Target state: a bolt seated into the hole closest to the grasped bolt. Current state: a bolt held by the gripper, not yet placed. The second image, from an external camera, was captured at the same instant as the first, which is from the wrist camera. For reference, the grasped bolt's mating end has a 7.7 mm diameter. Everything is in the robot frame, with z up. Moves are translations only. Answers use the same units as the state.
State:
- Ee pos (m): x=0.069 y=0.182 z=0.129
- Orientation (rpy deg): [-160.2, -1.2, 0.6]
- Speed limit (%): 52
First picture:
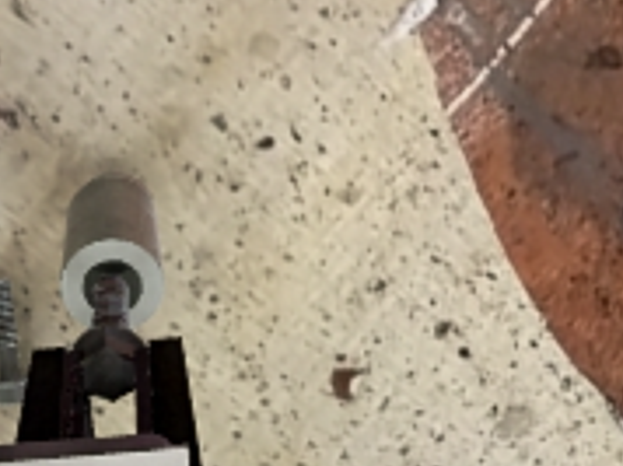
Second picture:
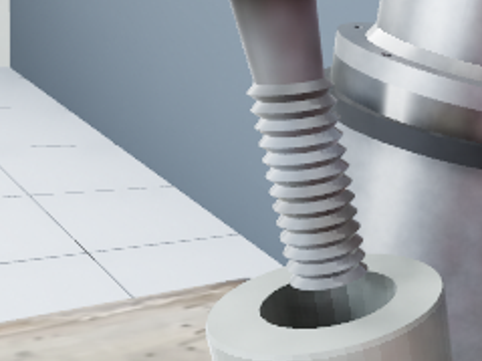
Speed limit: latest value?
52%
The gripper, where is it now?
x=0.069 y=0.182 z=0.129
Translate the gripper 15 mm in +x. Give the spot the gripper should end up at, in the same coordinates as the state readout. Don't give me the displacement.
x=0.084 y=0.182 z=0.129
